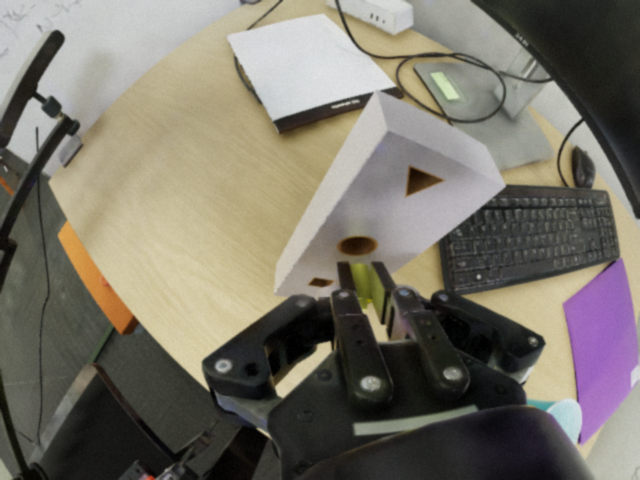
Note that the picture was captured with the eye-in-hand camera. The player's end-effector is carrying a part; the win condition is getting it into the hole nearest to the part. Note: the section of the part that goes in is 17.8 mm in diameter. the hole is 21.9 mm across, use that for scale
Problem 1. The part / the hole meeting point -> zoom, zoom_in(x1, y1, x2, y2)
zoom_in(300, 230, 420, 350)
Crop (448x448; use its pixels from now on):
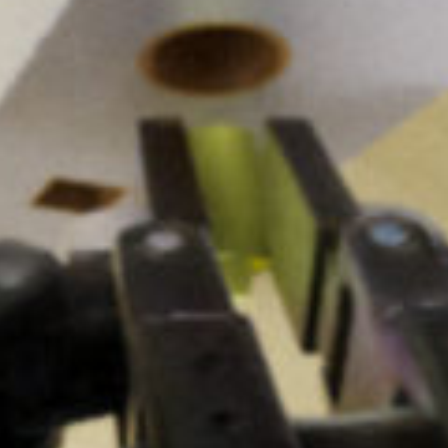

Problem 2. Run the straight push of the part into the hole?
Not yet. Tilt the part's back end 4.6° toward the viewer, pivoting on its leading end. Move the part 15.1 mm toward the viewer. Then push it straight in.
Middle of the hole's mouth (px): (214, 61)
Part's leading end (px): (214, 140)
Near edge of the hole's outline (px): (212, 26)
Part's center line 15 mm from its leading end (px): (220, 225)
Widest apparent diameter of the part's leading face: 86 px
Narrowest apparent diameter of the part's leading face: 30 px
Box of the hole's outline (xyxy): [147, 25, 282, 93]
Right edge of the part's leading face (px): (258, 137)
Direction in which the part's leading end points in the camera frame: [-0.01, -0.89, 0.45]
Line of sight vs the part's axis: 69.5°
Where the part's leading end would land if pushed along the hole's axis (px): (212, 104)
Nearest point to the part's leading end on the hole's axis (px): (217, 100)
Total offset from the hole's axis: 15.1 mm
